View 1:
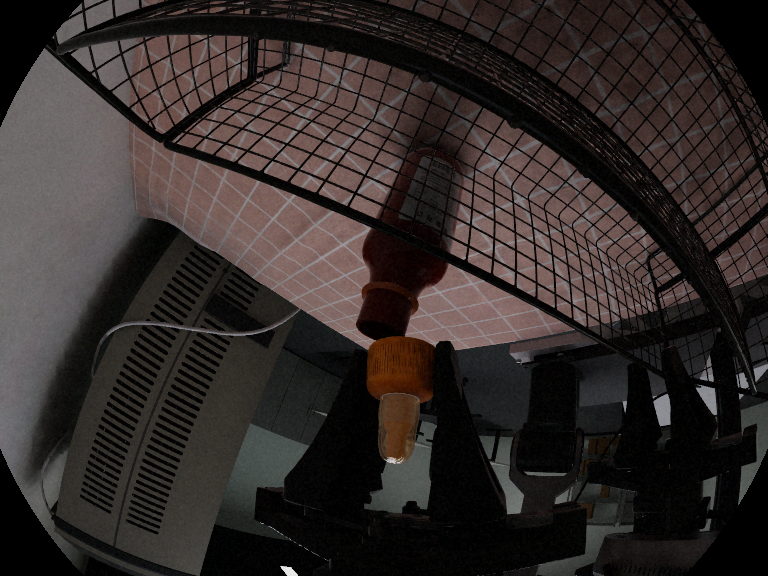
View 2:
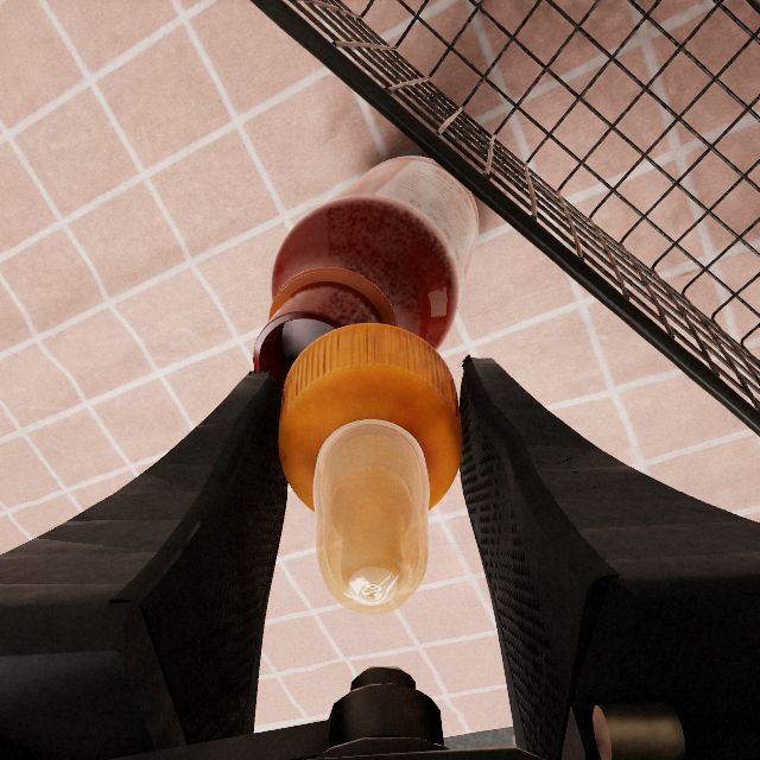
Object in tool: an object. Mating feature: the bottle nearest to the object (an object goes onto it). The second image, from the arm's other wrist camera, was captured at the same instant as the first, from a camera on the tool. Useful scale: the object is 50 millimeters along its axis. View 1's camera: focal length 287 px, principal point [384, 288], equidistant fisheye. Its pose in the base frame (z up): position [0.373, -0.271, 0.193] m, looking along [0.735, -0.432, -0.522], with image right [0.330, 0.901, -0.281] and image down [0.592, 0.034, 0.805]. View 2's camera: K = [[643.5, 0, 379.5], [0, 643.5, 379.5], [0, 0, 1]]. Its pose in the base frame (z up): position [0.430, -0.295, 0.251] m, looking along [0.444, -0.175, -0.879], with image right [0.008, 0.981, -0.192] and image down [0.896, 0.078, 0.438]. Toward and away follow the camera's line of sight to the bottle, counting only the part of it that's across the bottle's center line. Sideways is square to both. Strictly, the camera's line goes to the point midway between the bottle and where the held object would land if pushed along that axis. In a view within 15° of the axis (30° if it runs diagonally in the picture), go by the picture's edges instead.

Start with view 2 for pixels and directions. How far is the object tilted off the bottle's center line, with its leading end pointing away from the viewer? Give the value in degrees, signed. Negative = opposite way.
8
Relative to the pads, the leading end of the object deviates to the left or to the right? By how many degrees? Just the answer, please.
0 degrees
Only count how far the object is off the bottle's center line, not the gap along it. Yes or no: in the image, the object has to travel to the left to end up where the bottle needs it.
Yes
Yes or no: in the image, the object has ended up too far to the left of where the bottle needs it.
No
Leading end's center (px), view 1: [403, 353]
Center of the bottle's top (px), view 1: [379, 332]
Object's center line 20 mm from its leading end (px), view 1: [399, 394]
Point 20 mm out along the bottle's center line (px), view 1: [366, 370]
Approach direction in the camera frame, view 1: [0.28, -0.81, 0.52]
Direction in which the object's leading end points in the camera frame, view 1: [0.11, -0.77, 0.63]
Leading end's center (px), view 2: [370, 404]
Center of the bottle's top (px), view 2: [309, 368]
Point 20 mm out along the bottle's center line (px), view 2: [276, 417]
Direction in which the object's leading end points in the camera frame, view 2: [-0.01, -0.40, 0.92]
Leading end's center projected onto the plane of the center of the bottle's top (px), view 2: [378, 385]
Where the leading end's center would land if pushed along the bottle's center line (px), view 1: [408, 337]
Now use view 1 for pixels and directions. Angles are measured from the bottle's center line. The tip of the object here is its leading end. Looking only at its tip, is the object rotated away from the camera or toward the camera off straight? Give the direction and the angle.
Away from the camera, 8°
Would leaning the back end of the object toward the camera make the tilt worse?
Yes
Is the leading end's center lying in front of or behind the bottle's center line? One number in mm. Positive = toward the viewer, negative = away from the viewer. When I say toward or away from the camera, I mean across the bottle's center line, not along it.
3.8
